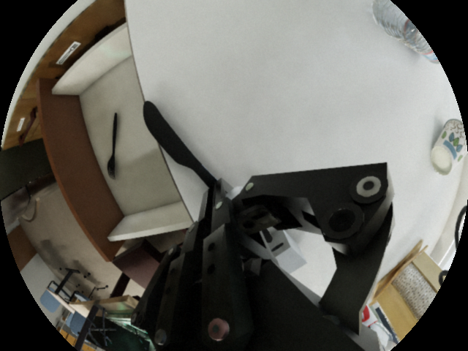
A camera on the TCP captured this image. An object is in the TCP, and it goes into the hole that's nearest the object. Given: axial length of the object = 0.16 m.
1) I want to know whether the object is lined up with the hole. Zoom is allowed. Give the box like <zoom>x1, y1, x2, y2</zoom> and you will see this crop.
<zoom>230, 200, 330, 300</zoom>
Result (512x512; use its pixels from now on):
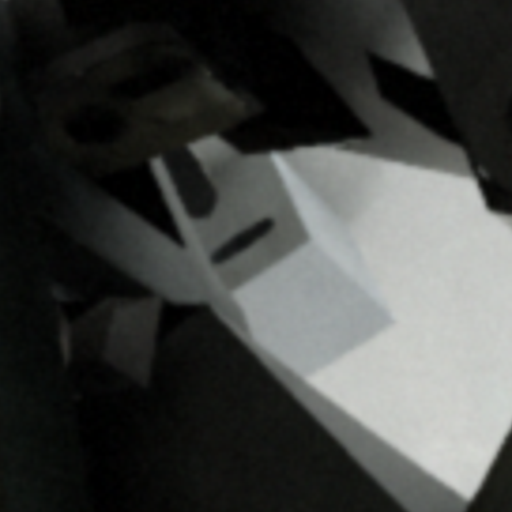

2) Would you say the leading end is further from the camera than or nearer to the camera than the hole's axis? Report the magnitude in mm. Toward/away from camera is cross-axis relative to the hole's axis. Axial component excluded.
nearer, 2.2 mm

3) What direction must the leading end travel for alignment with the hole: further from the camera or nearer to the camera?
further

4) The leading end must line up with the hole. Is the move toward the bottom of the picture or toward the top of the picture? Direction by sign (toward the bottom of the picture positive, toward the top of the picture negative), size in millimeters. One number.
-0.1

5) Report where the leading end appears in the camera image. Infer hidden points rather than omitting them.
(208, 212)

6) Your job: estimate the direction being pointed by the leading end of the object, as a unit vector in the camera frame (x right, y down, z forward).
[0.67, 0.72, 0.19]

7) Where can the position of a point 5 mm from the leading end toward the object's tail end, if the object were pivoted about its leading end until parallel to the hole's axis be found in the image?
(192, 198)

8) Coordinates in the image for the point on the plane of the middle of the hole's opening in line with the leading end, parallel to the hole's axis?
(247, 247)
